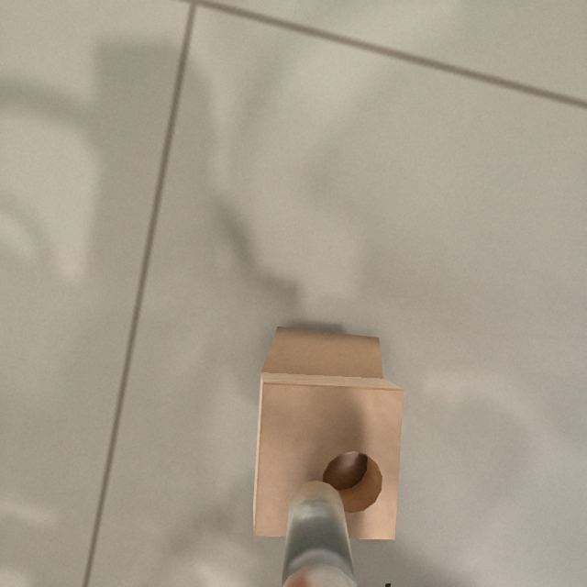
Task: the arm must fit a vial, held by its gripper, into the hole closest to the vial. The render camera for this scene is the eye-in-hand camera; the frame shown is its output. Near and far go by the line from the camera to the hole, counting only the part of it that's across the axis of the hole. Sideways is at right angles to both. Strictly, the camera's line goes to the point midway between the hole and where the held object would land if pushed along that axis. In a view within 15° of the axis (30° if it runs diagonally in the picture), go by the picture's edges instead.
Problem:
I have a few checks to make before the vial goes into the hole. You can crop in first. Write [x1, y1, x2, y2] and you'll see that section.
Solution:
[220, 377, 430, 587]
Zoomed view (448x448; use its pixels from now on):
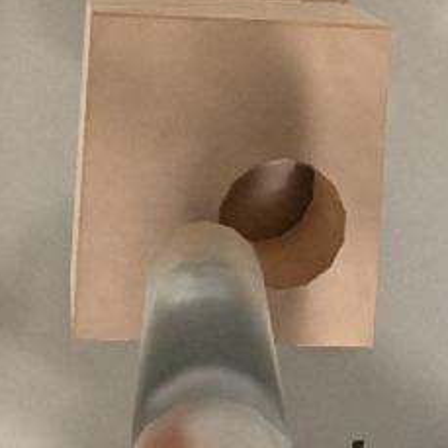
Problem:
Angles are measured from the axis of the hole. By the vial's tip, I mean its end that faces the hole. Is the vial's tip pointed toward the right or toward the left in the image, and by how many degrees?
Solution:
Toward the right, 5.2°
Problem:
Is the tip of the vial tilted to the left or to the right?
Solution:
The tip is tilted to the right.
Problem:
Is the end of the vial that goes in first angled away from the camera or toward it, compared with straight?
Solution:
away
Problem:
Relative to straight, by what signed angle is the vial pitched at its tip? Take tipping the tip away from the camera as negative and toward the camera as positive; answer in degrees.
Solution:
-2.6°
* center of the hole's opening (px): x=282, y=224
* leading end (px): x=204, y=276
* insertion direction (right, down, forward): [-0.08, 0.02, 1.00]
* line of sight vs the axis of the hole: 18.8°
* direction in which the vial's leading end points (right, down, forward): [0.03, 0.02, 1.00]
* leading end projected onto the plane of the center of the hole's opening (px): x=193, y=243
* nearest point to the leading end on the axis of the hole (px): x=300, y=255
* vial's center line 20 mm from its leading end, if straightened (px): x=224, y=336
